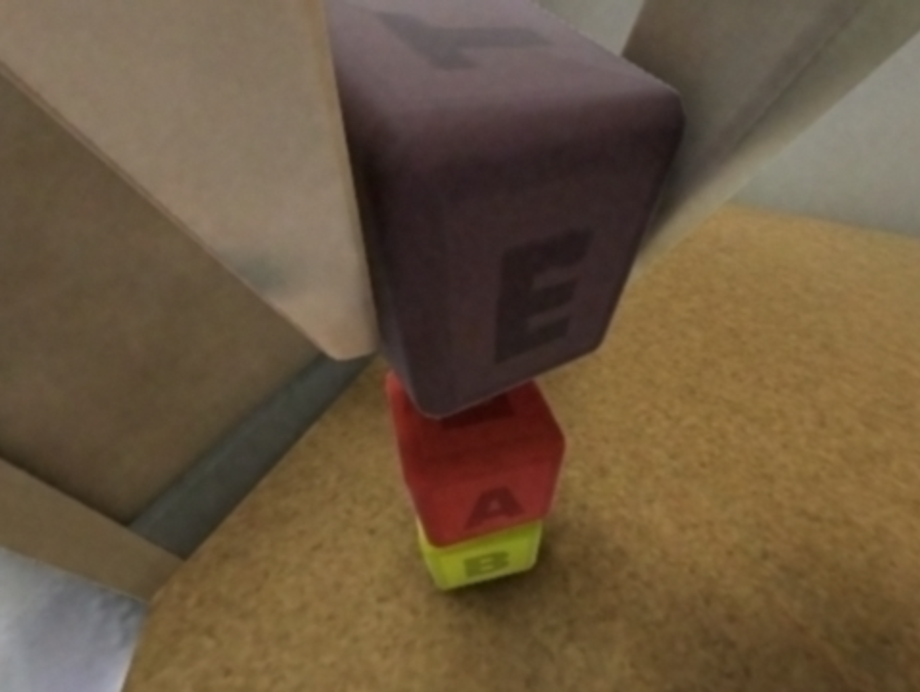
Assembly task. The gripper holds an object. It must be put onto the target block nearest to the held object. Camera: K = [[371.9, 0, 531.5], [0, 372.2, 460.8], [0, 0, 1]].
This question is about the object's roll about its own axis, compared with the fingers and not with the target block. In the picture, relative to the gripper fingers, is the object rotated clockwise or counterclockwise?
It's rotated counterclockwise.
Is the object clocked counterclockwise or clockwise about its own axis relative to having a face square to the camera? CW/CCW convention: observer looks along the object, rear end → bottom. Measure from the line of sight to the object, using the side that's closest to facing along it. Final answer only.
counterclockwise
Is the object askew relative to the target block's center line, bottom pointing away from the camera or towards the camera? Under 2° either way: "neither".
away
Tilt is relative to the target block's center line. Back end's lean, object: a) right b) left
a
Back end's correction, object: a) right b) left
b
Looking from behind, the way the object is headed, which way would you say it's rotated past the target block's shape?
Counterclockwise.
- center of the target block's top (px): x=471, y=401
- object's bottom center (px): x=472, y=323
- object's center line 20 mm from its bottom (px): x=471, y=198
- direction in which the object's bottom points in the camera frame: [-0.13, 0.48, 0.86]
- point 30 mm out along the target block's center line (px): x=459, y=260
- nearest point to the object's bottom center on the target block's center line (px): x=464, y=321
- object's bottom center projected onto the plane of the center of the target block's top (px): x=478, y=403
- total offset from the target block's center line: 2 mm
